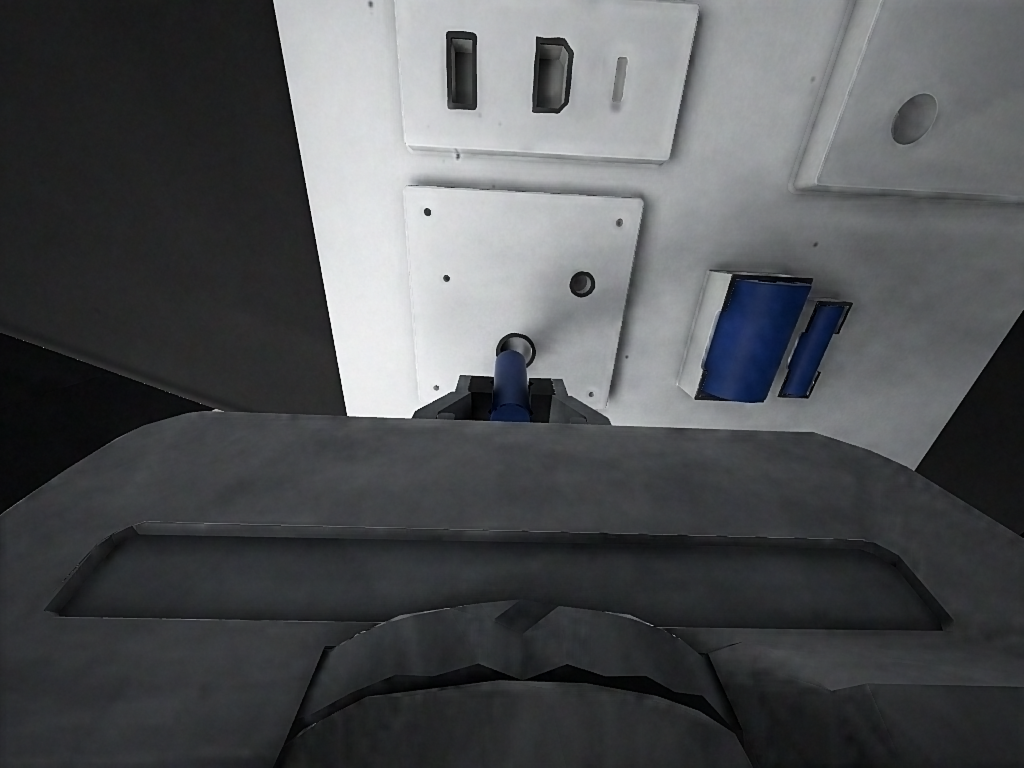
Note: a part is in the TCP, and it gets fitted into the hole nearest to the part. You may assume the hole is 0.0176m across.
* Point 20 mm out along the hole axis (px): [516, 365]
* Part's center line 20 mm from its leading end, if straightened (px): [510, 378]
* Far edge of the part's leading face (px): [511, 377]
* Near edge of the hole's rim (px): [515, 337]
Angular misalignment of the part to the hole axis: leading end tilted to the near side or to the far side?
Near side
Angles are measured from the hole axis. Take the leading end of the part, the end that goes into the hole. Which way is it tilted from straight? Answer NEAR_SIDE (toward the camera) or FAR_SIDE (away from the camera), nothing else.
NEAR_SIDE
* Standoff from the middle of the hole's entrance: 9 mm
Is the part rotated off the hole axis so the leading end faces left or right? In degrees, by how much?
0 degrees
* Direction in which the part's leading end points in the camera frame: [-0.01, -0.51, 0.86]
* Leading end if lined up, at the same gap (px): [516, 358]
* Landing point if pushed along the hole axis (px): [510, 357]
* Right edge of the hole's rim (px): [532, 352]
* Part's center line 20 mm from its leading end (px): [510, 382]
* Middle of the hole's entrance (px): [515, 352]
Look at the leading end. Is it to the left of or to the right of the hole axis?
Left
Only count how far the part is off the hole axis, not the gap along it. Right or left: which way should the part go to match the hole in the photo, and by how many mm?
Right, 3 mm
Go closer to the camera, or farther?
Closer.
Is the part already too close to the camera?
No
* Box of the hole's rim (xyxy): [500, 337, 532, 367]
